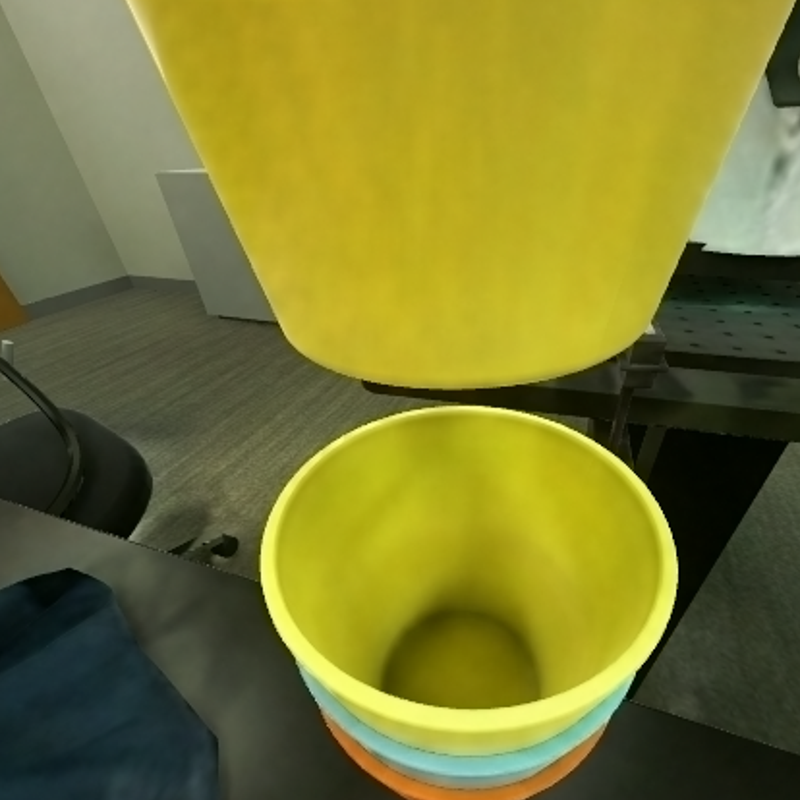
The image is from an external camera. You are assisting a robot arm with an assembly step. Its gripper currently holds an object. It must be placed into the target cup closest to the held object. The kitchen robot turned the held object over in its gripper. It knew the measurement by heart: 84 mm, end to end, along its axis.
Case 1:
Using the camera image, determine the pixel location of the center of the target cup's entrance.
(464, 505)

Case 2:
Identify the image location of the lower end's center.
(463, 307)

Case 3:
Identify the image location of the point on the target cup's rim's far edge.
(465, 409)

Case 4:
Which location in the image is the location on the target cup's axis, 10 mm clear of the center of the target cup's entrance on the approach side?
(465, 467)

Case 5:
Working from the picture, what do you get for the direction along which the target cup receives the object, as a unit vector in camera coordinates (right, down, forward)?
[0.01, 0.79, 0.62]

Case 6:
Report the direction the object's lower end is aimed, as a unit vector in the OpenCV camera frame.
[0.04, 0.77, 0.63]

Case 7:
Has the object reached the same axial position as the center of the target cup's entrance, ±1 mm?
no

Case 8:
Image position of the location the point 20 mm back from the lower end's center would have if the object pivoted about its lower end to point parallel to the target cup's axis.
(465, 153)

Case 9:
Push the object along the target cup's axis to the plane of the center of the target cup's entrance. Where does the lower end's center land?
(461, 478)

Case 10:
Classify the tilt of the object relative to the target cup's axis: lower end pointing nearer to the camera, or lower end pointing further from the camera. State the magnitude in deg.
1° further

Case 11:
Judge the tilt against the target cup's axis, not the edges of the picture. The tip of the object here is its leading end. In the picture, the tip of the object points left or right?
right

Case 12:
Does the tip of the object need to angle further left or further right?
Further left

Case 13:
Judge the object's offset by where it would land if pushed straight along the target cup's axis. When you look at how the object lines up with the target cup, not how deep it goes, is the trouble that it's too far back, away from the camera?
Yes

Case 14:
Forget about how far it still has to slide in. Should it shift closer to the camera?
Yes
